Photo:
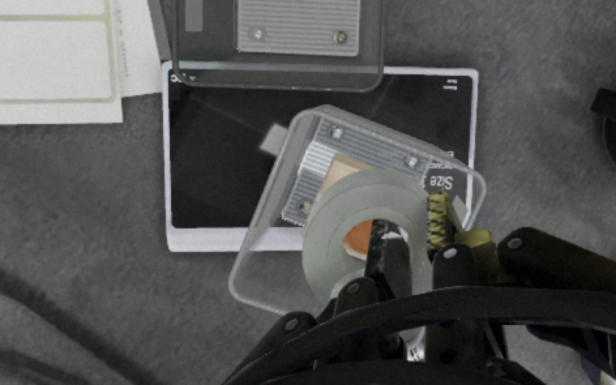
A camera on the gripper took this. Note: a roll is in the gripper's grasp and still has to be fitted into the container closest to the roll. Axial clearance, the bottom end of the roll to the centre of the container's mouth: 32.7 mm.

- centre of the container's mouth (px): [359, 236]
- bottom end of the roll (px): [374, 233]
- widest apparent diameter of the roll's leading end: 134 px
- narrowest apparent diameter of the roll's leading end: 126 px
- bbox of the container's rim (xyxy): [227, 108, 488, 352]
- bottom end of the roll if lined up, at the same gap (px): [359, 272]
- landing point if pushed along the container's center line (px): [372, 202]
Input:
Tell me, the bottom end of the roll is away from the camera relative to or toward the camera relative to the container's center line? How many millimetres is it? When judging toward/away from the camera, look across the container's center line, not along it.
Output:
toward, 16.3 mm
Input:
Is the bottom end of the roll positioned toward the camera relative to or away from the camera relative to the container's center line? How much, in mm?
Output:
toward, 16.3 mm
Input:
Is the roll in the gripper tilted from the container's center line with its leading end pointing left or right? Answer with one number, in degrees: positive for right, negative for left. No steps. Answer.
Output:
0
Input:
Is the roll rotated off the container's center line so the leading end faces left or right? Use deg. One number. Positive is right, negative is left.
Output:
0
